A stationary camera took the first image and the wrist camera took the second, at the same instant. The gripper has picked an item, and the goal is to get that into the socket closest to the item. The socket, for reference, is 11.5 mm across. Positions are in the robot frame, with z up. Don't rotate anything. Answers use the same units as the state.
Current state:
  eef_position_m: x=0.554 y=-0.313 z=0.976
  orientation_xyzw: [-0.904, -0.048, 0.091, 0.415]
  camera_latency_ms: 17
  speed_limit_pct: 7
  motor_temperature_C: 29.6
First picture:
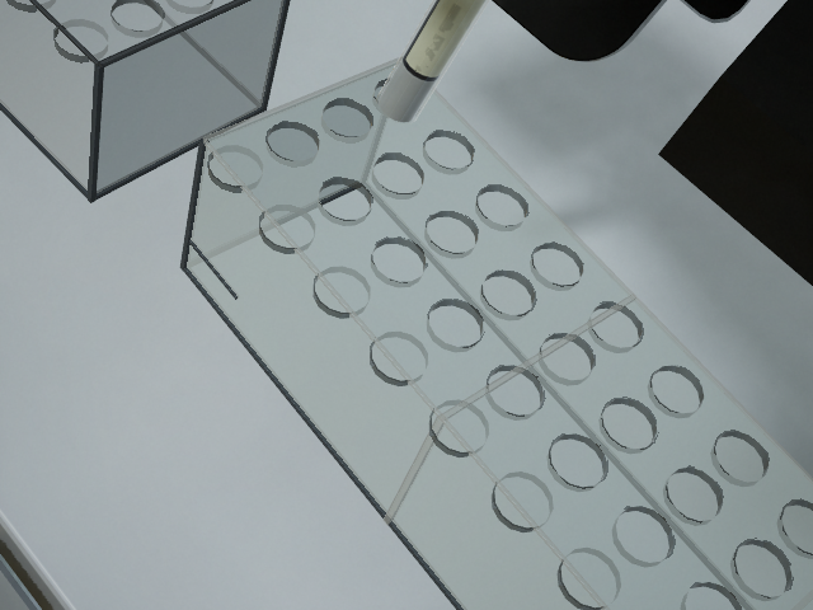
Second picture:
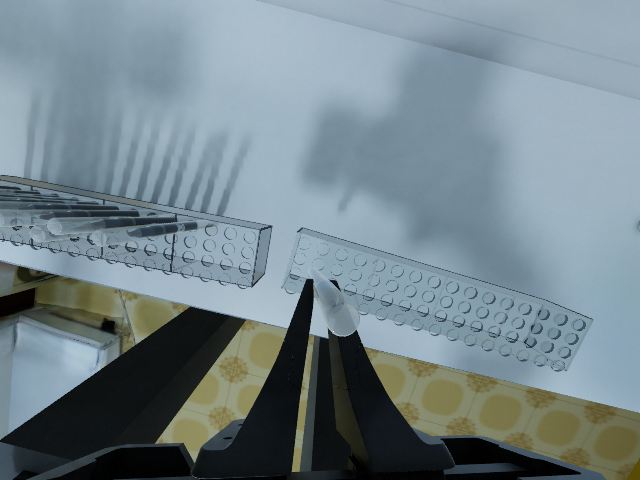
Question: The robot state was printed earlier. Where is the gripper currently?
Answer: x=0.554 y=-0.313 z=0.976

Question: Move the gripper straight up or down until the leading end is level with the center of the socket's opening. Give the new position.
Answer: x=0.554 y=-0.313 z=0.957

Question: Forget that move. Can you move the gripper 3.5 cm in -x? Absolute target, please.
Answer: x=0.519 y=-0.313 z=0.976
